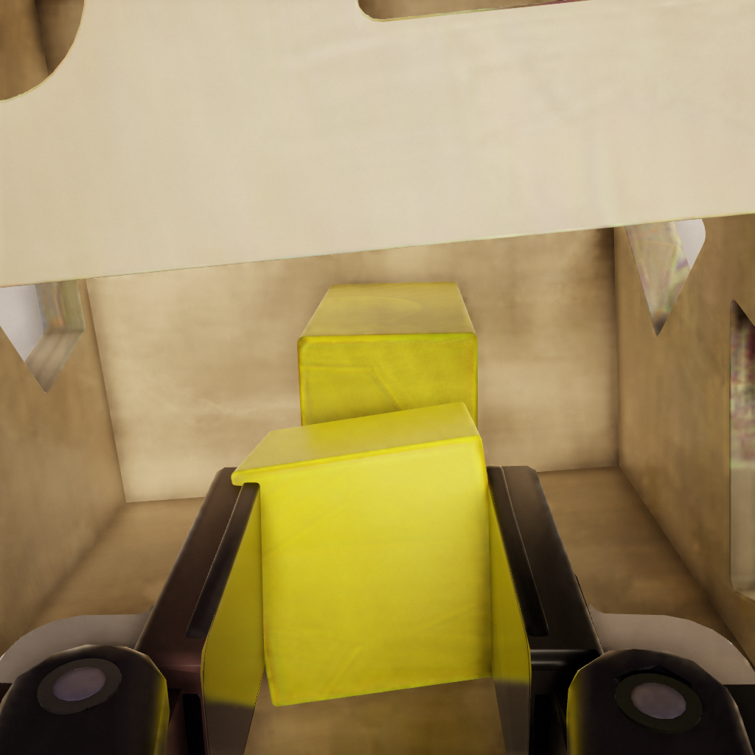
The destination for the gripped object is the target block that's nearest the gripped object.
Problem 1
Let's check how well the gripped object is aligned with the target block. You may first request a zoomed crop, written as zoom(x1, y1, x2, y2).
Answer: zoom(210, 220, 660, 670)
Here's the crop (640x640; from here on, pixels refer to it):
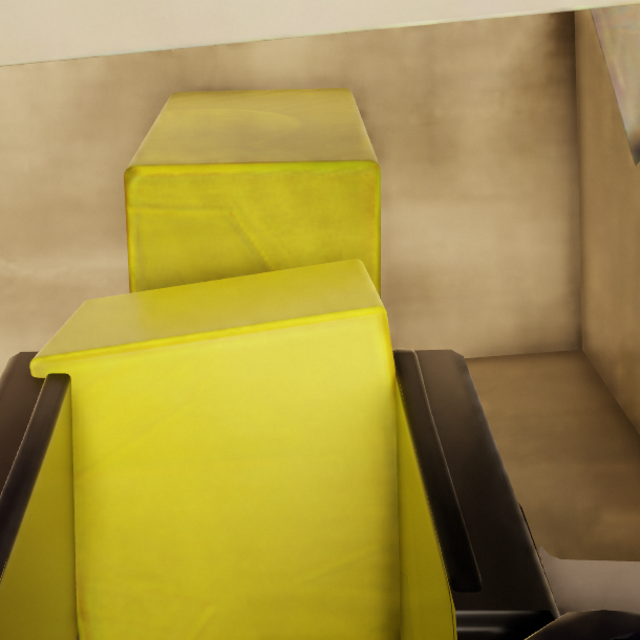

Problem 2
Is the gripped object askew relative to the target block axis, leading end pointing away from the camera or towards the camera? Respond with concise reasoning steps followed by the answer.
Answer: Leading end at (243,413)
20 mm back along its center line: (237,474)
If it were straight, that would be at (236,505)
The difference has a component of 29.8 px towards the camera
At about 10.24 px/mm, that's 29.8 / 10.24 = 2.9 mm
Its tail end leans asin(2.9 / 20) = 8° that way, so its leading end points away from the camera
Answer: Away

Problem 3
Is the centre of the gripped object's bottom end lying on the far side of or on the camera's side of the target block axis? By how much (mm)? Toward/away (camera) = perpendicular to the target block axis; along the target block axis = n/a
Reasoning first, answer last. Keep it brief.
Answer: Leading end at (243,413), target block at (254,287)
Gap along the axis ≈ 15.0 mm
Pushed straight on, it lands at (247,360)
Its miss has a component of 73.2 px away from the camera
Scale that way ≈ 8.14 px/mm
Offset = 73.2 / 8.14 = 9.0 mm
Answer: Far side, 9.0 mm

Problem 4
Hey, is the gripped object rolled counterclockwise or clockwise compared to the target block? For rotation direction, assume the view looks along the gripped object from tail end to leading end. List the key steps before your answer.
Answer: Across its leading end, its midline runs from (105,433) to (382,392)
Matched to the target block, that would run from (103,415) to (383,411)
So it's rolled about 8° counterclockwise
Answer: Counterclockwise

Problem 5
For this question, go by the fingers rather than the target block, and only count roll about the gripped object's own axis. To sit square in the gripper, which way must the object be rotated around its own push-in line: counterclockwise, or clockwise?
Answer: It must be rotated clockwise, by 9 degrees.

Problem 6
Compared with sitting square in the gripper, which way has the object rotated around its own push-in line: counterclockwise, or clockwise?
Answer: It has rotated counterclockwise, by 9 degrees.

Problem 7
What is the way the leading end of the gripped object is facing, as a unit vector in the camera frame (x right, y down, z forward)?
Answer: [0.03, -0.12, 0.99]

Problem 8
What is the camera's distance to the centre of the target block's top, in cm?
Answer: 13.9 cm

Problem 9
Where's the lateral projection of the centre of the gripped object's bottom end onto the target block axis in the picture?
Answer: (251,332)

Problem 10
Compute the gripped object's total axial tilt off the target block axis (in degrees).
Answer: 8°
